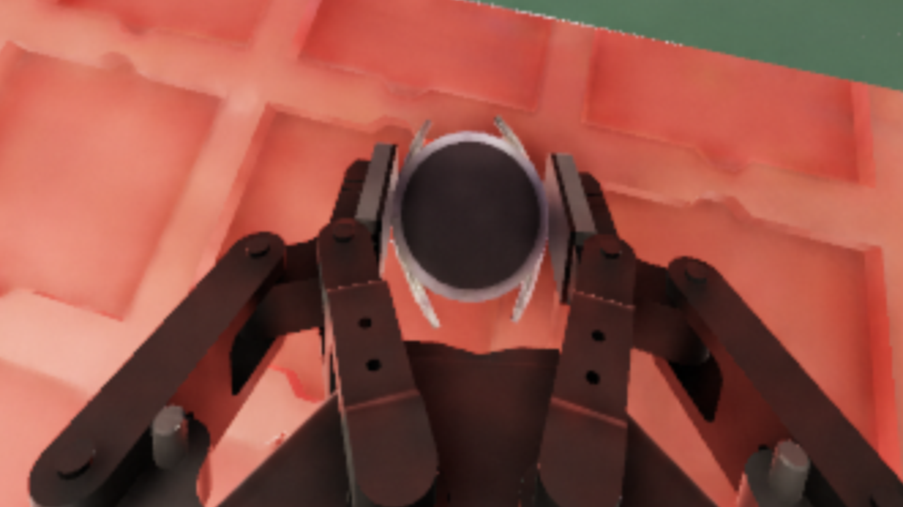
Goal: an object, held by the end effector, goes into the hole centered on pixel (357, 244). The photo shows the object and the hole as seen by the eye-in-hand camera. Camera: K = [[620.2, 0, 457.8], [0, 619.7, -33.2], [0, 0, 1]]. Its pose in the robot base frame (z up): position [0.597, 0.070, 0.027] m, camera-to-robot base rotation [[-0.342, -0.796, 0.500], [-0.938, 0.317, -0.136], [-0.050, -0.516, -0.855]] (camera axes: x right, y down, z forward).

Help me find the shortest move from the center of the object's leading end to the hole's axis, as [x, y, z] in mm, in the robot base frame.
[4.9, 34.8, 0.0]

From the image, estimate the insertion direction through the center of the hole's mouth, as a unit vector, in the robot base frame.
[0.00, 0.00, -1.00]

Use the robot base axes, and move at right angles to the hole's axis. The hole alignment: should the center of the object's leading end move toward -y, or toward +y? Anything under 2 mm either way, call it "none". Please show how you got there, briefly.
Move to the right ≈ -34.4 mm, along [-0.34, -0.94, 0.00]
Move toward the bottom of the picture ≈ 7.3 mm, along [-0.94, 0.34, 0.00]
y: -34.4 × -0.94 + 7.3 × 0.34 = 34.8 mm
Answer: +y

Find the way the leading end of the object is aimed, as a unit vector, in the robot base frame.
[0.10, 0.07, -0.99]

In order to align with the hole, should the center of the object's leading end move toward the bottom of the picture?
yes

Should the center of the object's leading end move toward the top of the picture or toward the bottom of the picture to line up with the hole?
down
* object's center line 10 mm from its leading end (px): [470, 211]
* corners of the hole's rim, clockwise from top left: [271, 88], [529, 149], [471, 453], [161, 352]
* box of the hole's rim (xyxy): [161, 88, 529, 453]
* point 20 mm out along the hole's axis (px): [343, 234]
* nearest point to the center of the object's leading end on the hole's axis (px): [353, 242]
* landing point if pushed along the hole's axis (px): [468, 218]
